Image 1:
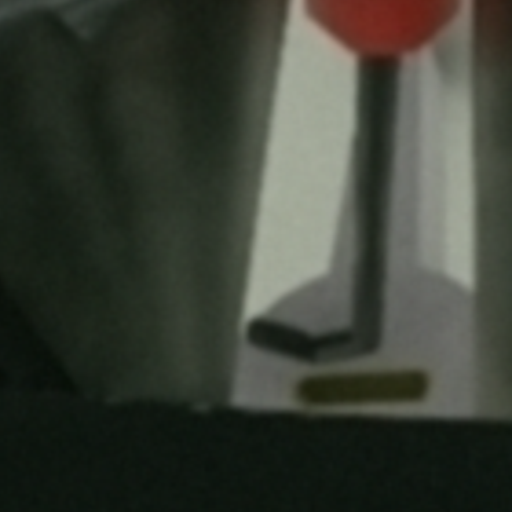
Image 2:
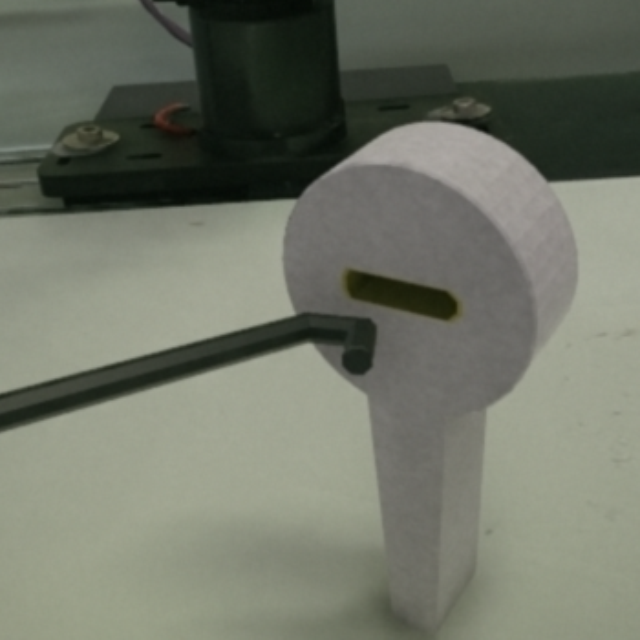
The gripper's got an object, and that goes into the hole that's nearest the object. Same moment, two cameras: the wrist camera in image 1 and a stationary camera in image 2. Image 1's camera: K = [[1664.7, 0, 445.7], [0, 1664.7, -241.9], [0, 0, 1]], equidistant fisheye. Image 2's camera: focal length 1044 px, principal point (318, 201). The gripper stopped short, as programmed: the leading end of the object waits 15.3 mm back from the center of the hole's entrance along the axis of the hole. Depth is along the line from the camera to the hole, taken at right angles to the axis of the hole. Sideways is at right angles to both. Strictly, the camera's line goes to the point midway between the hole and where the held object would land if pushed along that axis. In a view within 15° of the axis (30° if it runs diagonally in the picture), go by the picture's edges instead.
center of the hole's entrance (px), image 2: (400, 295)
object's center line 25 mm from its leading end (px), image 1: (313, 301)
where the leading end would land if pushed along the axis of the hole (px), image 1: (343, 400)
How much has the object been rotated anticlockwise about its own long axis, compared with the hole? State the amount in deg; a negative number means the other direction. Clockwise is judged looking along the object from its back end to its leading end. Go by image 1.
5
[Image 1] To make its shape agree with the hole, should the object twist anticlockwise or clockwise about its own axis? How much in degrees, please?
5° clockwise
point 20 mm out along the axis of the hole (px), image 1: (326, 327)
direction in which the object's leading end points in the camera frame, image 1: [-0.06, 0.62, 0.78]
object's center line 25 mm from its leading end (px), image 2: (253, 364)
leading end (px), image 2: (372, 329)
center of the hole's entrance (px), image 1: (361, 388)
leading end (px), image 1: (316, 354)
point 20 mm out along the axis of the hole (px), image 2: (344, 349)
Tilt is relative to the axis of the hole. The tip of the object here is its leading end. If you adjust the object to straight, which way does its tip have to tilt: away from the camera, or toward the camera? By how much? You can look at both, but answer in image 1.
Toward the camera, 18 degrees
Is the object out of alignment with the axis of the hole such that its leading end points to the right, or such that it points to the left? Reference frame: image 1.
left
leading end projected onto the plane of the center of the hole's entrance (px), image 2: (414, 288)
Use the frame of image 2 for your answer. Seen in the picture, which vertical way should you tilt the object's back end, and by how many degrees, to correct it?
Down, 20°
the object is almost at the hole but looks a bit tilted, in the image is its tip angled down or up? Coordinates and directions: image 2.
its tip is angled down.
